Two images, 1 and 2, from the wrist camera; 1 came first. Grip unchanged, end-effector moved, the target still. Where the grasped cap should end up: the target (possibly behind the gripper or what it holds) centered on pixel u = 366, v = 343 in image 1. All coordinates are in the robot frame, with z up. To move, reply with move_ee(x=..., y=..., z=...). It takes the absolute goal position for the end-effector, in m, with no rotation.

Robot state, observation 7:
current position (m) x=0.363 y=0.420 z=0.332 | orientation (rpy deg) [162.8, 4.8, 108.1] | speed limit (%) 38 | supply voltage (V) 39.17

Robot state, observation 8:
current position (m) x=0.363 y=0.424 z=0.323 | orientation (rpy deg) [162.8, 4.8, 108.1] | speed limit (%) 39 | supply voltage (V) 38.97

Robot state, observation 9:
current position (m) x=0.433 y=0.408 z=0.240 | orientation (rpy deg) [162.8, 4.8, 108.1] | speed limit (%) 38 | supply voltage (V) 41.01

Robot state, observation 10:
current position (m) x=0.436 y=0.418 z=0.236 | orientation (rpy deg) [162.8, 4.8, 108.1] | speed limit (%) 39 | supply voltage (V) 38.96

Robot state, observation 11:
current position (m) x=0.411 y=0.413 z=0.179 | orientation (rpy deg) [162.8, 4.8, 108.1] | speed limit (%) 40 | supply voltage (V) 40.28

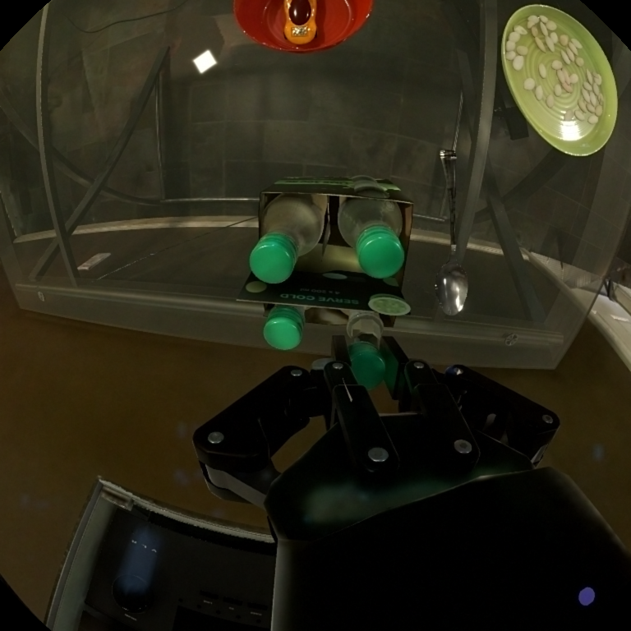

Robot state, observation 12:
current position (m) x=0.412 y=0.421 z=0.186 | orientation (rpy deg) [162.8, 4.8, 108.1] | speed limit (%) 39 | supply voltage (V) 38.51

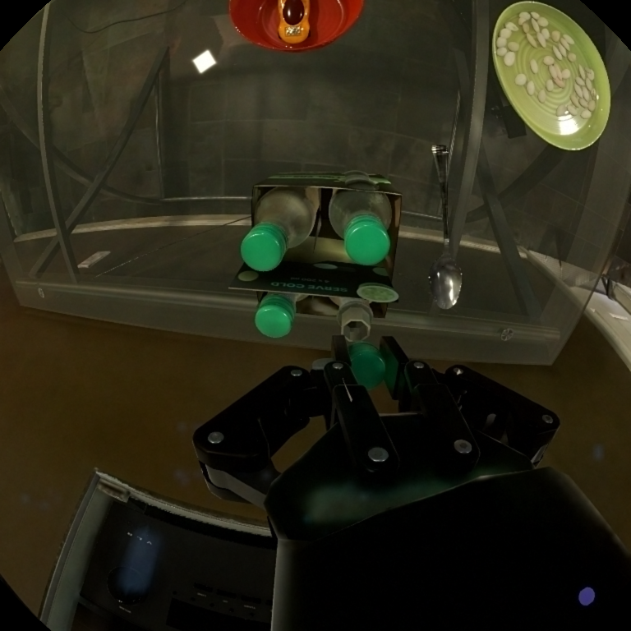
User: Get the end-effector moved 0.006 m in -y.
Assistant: move_ee(x=0.412, y=0.415, z=0.186)
